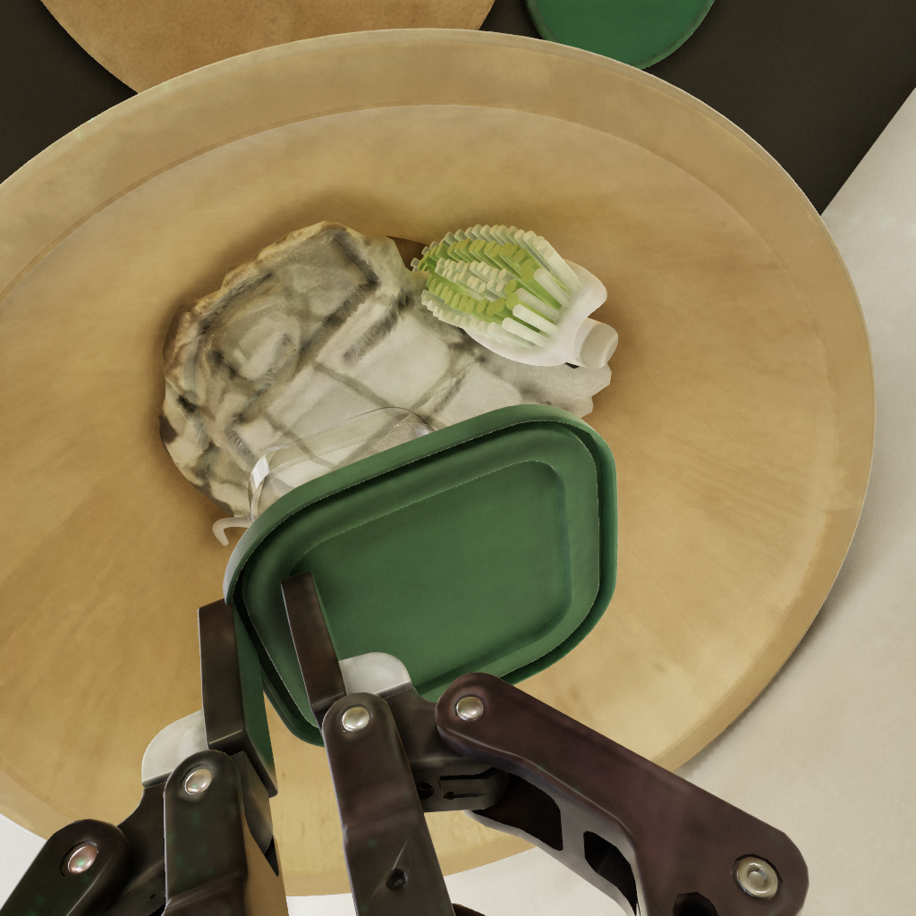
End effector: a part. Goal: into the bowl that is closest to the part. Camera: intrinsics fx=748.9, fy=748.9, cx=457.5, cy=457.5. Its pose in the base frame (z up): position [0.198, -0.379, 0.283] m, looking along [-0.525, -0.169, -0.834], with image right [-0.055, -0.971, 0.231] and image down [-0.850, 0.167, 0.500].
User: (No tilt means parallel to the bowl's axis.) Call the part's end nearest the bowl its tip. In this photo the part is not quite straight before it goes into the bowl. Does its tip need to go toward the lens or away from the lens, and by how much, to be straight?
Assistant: Away from the lens, 9°
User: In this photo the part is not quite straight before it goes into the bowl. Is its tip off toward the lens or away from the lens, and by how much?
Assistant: Toward the lens, 9°
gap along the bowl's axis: 36.7 mm
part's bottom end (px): (439, 584)
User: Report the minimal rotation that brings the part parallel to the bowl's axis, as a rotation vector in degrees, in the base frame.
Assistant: [-9, 7, 0]
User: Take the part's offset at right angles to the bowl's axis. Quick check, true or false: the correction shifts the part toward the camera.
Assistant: False
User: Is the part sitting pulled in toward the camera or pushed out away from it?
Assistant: Pulled in toward the camera, 33.7 mm.
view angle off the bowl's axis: 42 degrees
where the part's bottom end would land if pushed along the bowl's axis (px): (412, 503)
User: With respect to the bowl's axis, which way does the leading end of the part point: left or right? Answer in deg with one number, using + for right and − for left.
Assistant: -8
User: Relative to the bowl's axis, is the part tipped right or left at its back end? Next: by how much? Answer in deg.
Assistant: 8 degrees right
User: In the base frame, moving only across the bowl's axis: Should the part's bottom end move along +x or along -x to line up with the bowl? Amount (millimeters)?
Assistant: 33.2 mm -x
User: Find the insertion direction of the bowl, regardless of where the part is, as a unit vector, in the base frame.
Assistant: [0.00, 0.00, -1.00]
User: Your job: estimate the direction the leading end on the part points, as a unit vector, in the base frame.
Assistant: [0.13, 0.16, -0.98]
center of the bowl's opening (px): (438, 586)
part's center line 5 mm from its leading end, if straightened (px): (443, 597)
